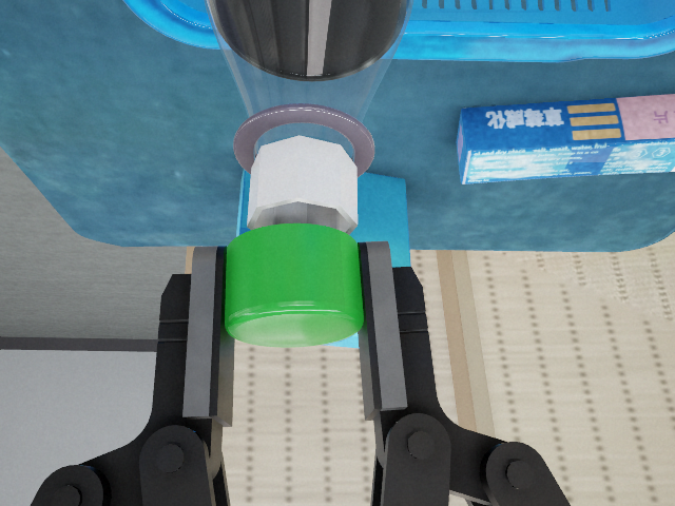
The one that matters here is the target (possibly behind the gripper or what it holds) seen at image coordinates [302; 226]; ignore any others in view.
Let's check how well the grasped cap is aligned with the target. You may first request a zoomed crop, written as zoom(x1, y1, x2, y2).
zoom(180, 150, 400, 370)
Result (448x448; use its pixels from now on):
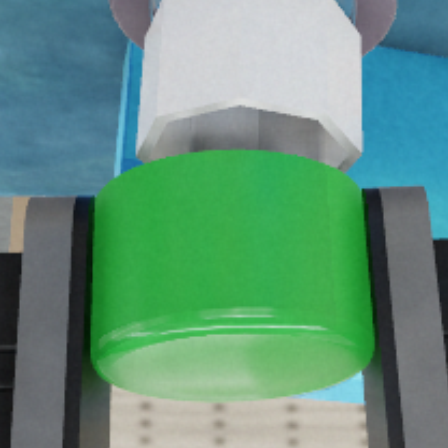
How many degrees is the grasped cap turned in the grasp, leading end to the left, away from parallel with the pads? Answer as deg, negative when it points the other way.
0
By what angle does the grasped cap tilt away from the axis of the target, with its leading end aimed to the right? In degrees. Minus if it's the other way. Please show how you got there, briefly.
Leading end at [230, 209]
10 mm back along its center line: [232, 291]
If it were straight, that would be at [227, 291]
The difference has a component of 5.4 px to the right
At about 9.06 px/mm, that's 5.4 / 9.06 = 0.6 mm
Its rear end leans asin(0.6 / 10) = 3° that way, so its leading end points to the left
=> -3
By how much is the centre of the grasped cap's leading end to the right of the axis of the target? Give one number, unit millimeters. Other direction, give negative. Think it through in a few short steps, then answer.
Leading end at [230, 209], target at [248, 155]
Gap along the axis ≈ 4.3 mm
Pushed straight on, it lands at [231, 176]
Its miss has a component of 16.7 px to the left
Scale that way ≈ 8.8 px/mm
Offset = 16.7 / 8.8 = 1.9 mm
=> -1.9
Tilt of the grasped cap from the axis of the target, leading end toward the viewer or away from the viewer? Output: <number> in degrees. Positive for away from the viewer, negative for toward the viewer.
-1
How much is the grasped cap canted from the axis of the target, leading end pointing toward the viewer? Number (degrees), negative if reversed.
1
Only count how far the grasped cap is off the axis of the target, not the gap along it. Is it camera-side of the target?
No.
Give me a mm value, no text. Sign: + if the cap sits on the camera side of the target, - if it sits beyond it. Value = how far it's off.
-5.4
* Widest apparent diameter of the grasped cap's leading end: 270 px
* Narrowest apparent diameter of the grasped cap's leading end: 108 px
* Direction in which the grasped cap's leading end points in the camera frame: [-0.06, -0.91, 0.40]
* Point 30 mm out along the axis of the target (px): [240, 417]
